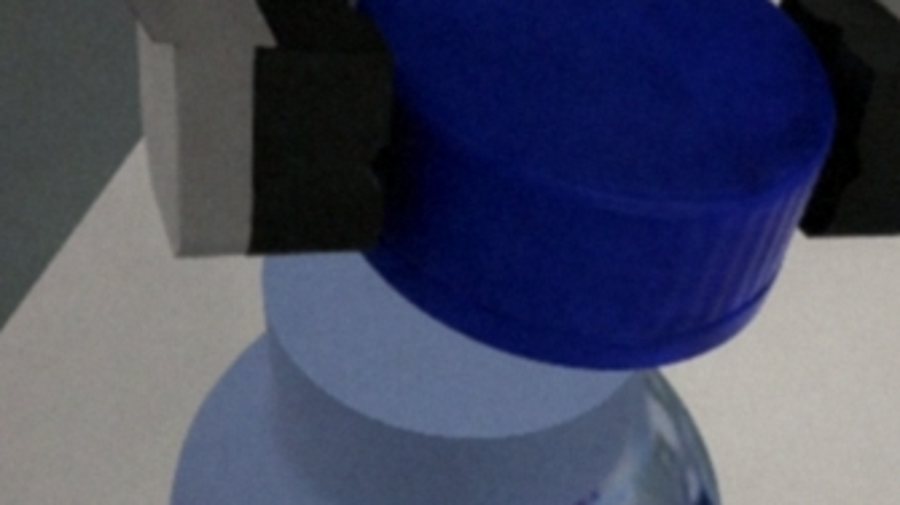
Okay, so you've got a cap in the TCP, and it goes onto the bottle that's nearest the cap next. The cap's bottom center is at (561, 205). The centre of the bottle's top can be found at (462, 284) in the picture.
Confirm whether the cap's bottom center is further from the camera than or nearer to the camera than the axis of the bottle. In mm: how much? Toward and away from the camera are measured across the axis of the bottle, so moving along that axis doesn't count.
5.7 mm further
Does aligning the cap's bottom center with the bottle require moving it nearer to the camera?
yes
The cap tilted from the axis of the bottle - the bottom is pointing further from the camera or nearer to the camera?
nearer
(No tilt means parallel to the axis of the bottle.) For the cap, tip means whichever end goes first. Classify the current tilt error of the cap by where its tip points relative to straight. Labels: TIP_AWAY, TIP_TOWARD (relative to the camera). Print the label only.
TIP_TOWARD
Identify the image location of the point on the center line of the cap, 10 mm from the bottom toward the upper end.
(585, 116)
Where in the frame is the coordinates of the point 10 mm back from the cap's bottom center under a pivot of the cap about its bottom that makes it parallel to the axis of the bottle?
(570, 122)
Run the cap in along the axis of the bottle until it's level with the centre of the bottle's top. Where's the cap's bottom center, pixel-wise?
(557, 245)
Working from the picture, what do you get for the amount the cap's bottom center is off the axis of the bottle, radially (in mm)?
10.1
